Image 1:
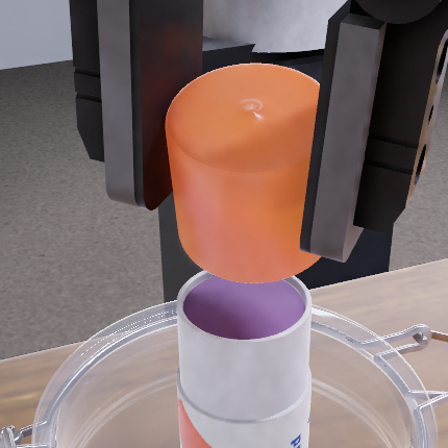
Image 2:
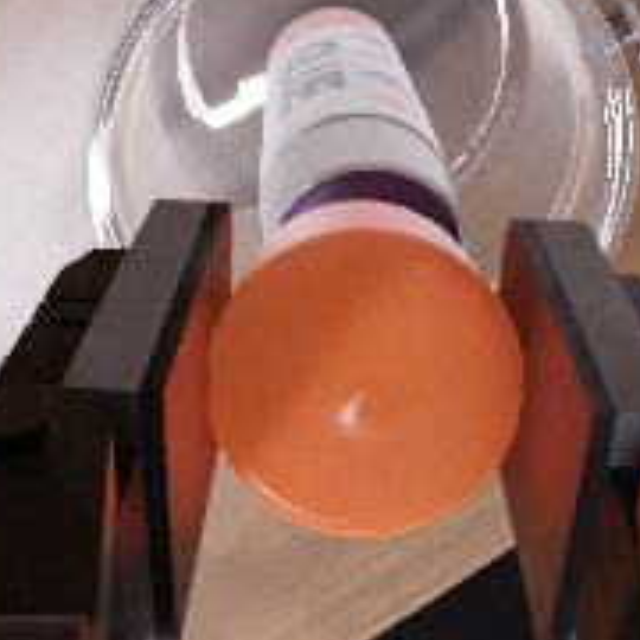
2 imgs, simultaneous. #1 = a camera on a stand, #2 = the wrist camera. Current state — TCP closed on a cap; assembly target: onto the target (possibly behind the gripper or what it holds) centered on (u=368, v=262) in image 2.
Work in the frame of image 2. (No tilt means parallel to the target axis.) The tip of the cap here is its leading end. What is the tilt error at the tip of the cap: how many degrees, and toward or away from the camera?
15.5° away from the camera
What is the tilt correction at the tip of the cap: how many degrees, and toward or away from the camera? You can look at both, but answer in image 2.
15.5° toward the camera
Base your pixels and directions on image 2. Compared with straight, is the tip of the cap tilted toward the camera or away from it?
The tip is tilted 15.5° away from the camera.
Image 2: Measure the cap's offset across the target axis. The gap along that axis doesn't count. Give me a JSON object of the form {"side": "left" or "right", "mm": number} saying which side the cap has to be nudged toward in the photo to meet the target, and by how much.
{"side": "right", "mm": 2.1}
